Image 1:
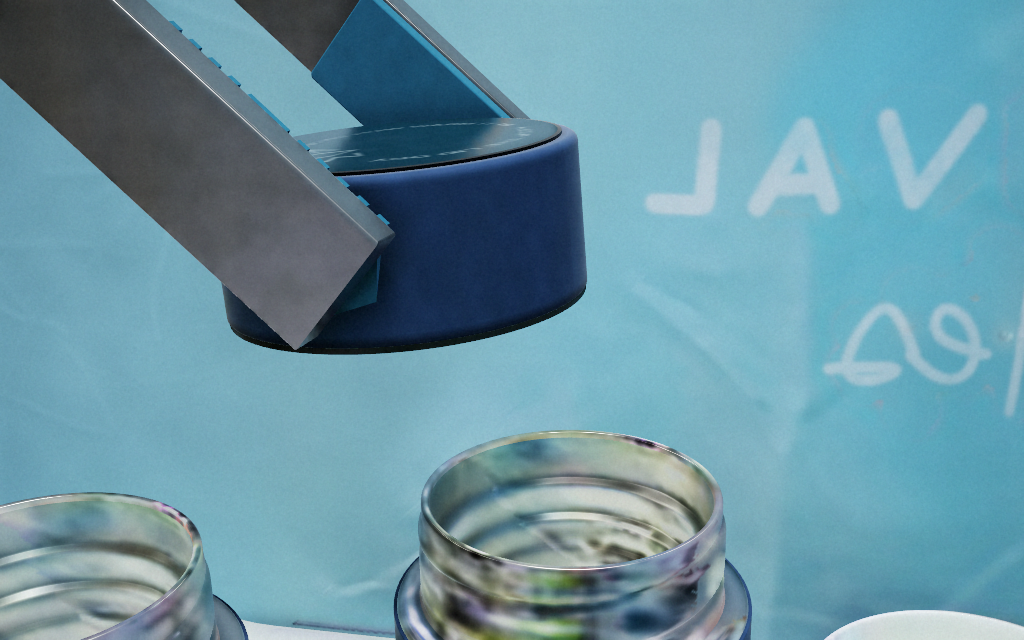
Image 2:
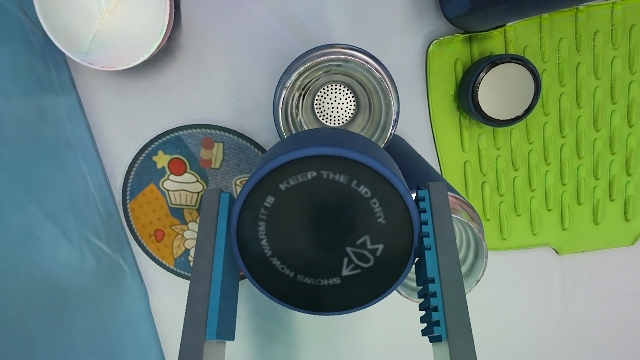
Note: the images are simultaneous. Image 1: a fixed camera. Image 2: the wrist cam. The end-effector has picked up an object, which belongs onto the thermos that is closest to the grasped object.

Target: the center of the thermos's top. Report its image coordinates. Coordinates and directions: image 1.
[571, 490]
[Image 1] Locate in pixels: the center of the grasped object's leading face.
[409, 297]
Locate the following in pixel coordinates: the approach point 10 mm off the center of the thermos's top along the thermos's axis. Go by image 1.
[570, 438]
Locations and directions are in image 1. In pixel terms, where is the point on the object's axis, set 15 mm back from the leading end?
[400, 214]
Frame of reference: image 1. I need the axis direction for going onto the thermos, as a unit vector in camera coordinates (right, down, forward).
[0.02, 0.95, 0.33]
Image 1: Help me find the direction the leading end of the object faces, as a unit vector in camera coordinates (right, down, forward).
[0.08, 0.96, 0.28]
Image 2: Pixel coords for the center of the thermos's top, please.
[336, 115]
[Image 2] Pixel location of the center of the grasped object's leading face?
[326, 205]
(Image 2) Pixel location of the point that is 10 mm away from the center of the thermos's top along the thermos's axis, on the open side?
[336, 118]
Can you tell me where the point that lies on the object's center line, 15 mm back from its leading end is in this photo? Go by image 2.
[325, 222]
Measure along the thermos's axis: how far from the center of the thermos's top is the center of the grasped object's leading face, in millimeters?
30.5 mm
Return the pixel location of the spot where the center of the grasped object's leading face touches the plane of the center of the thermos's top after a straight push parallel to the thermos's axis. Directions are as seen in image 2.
[327, 183]
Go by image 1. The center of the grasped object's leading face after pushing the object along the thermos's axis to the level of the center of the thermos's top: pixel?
[417, 453]
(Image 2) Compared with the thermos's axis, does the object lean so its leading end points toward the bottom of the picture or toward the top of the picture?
Up
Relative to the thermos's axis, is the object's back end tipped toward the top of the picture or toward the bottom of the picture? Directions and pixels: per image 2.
Down
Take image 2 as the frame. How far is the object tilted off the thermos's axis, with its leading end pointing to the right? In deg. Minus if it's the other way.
1
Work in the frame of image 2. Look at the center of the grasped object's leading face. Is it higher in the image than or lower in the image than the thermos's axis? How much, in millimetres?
Lower, 31.9 mm
